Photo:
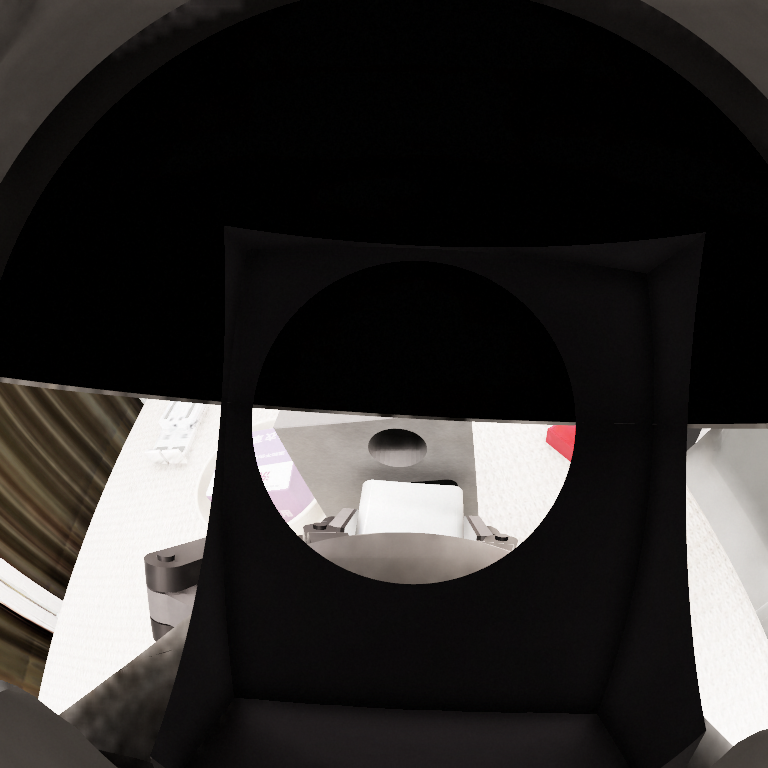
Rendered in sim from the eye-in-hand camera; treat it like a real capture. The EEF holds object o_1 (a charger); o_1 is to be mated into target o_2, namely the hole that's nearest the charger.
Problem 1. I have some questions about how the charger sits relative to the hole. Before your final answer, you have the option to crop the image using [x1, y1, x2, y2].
[290, 380, 500, 590]
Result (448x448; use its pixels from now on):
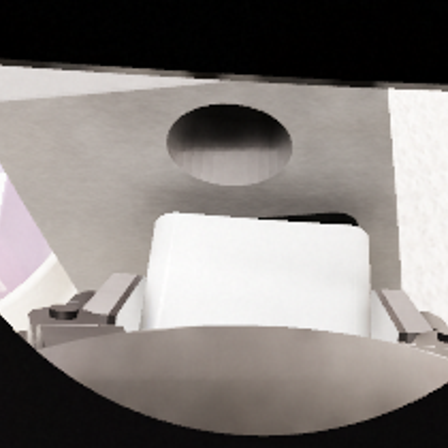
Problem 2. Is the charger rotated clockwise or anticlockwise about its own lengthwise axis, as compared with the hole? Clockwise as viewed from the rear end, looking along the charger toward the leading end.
clockwise
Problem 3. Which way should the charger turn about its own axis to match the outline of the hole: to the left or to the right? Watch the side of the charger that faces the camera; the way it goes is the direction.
left
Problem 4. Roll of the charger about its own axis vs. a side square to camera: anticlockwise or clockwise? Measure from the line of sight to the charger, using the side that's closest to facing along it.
clockwise
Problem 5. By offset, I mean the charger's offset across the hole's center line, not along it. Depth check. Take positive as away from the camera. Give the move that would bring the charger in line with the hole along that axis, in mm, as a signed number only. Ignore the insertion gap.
+10
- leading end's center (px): (259,249)
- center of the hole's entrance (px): (259,249)
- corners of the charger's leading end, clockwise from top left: (154,209), (372,225), (354,282), (157,268)
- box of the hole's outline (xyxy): [149, 210, 364, 281]
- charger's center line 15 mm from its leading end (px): (256,304)
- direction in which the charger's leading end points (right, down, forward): [0.10, -0.66, 0.75]
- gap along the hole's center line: 6 mm
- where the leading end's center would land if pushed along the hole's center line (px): (261,227)
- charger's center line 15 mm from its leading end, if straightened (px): (257,303)
